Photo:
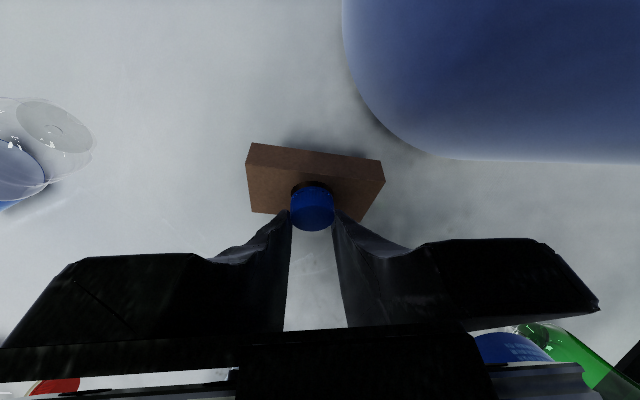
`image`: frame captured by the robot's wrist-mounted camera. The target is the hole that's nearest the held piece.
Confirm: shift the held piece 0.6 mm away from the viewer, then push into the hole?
No. That move goes the wrong way. Tilt the held piece's back end 3° to the left and 5° away from the viewer, pivoting on its leading end. Move the held piece 0.6 mm toward the viewer. Then push it straight in.

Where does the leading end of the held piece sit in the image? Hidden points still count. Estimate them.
(312, 201)

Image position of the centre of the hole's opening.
(312, 195)

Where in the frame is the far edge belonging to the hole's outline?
(311, 208)

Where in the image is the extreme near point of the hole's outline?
(312, 180)

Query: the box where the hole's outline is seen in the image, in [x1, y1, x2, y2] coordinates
[290, 180, 333, 208]

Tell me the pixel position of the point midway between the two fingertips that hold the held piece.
(312, 204)

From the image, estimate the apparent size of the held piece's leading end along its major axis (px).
42 px

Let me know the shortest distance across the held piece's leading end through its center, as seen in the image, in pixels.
28 px

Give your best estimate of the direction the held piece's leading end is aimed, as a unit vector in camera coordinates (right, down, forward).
[-0.05, -0.74, 0.67]

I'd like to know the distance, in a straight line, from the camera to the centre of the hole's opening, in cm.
14.4 cm

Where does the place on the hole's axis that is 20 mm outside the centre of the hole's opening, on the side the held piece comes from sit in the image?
(311, 219)

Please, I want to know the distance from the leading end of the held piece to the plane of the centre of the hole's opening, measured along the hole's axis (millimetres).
4.9 mm

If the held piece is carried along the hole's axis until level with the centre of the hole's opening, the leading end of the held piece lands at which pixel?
(312, 196)

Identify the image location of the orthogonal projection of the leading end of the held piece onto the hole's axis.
(312, 201)
